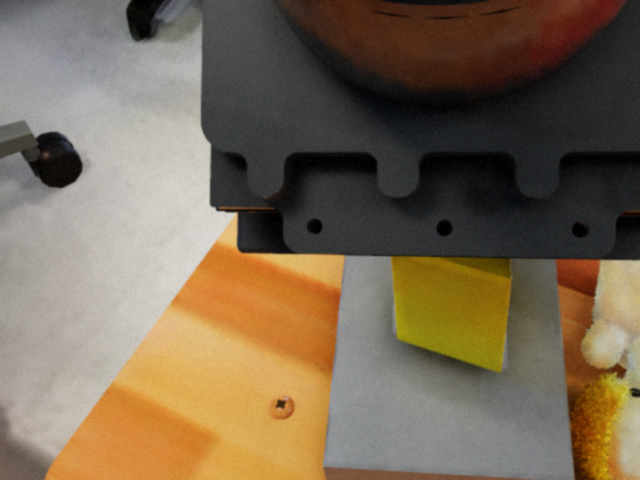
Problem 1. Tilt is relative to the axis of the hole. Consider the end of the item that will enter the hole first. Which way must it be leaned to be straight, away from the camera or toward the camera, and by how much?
Away from the camera, 3°
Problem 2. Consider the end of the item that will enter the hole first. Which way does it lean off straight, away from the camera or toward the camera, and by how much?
Toward the camera, 3°
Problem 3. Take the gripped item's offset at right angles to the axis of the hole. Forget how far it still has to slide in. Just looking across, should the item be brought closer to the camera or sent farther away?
farther away
